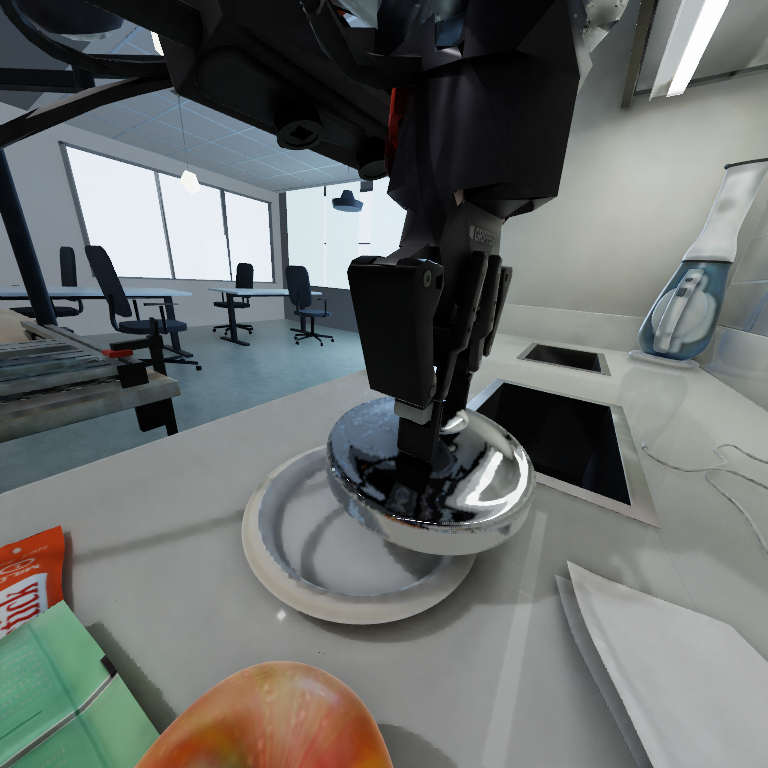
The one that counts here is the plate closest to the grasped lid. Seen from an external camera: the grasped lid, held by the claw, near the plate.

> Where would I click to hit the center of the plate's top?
[366, 495]
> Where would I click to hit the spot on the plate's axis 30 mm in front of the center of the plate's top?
[368, 458]
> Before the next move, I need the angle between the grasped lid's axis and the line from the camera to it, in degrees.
51°
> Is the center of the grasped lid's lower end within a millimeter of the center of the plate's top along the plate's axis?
no
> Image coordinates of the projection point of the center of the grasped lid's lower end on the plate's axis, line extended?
[368, 463]
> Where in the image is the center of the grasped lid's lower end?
[424, 463]
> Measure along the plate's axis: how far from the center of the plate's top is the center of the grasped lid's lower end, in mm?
26.2 mm
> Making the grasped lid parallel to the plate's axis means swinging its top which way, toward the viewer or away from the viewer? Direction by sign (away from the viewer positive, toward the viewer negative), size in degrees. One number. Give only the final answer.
5
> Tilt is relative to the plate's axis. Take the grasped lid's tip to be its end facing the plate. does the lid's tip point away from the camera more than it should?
yes
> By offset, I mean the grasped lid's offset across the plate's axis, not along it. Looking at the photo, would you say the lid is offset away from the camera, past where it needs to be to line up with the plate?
Yes
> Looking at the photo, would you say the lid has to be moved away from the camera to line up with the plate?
No
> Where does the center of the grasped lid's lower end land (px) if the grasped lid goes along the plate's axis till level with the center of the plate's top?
[420, 494]
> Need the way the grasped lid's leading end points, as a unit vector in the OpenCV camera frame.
[-0.09, 0.90, 0.42]
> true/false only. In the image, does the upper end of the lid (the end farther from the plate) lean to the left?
false
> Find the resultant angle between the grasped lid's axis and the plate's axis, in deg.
6°
